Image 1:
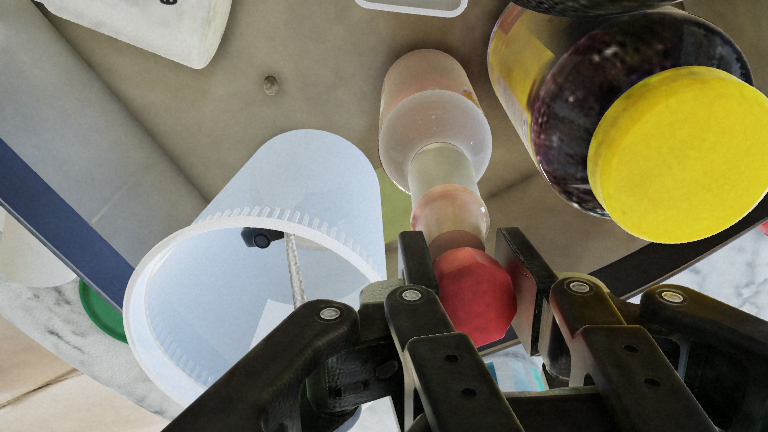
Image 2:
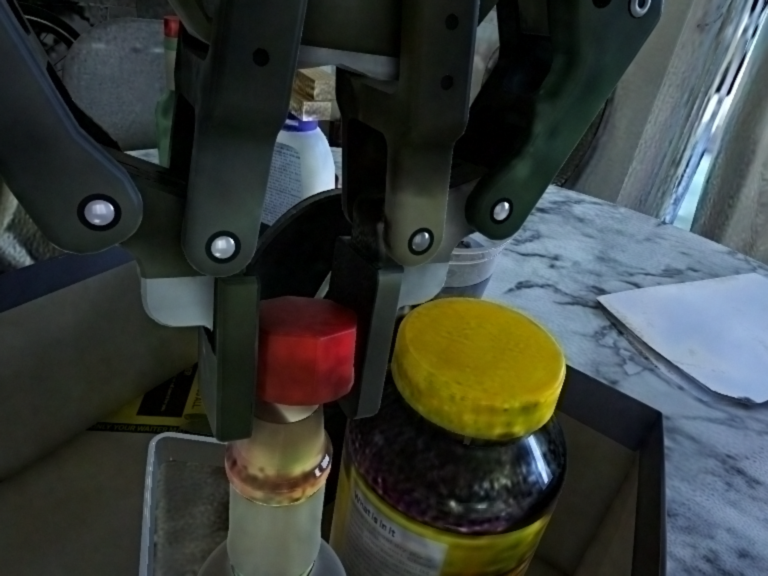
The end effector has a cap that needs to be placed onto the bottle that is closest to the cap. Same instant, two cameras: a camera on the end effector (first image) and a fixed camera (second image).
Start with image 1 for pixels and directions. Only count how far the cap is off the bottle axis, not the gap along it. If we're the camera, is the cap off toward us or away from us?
away from us
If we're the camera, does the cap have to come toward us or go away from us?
toward us
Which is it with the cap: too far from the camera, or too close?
Too far from the camera, 5.2 mm.
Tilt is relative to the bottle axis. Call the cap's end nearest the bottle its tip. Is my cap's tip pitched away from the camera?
Yes.
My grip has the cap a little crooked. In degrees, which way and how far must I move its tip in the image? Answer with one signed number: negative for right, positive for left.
-8°
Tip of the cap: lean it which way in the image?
Right
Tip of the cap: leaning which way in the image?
Left
